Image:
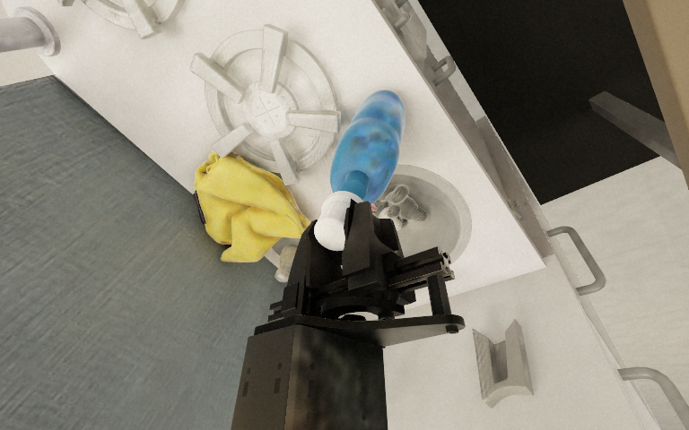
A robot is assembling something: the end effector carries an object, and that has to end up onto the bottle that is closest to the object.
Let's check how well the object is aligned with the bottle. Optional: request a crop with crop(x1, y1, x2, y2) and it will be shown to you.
crop(290, 170, 400, 280)
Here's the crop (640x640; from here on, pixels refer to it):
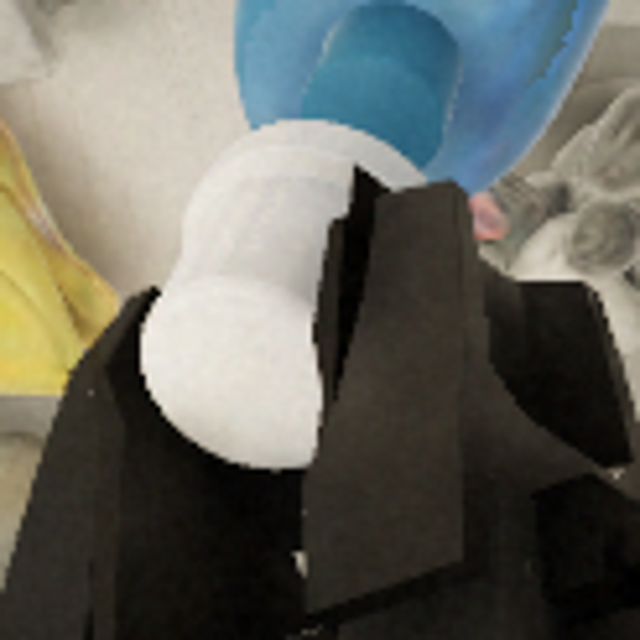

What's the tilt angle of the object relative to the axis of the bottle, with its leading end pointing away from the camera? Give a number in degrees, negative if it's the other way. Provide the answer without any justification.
+2

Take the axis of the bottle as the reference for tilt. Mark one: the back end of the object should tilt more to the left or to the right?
right

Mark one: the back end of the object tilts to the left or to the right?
left

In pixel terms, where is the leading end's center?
(326, 236)

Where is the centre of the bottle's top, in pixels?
(371, 121)

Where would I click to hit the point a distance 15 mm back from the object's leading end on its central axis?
(278, 324)

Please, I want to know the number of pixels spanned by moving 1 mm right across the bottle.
9.6

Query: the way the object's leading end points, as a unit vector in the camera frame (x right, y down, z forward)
[0.29, -0.53, 0.80]

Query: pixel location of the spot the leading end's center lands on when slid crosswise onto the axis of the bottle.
(329, 232)

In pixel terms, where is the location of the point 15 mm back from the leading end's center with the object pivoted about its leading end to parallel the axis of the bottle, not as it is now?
(289, 333)

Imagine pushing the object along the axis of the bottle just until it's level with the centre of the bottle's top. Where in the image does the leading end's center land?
(368, 125)
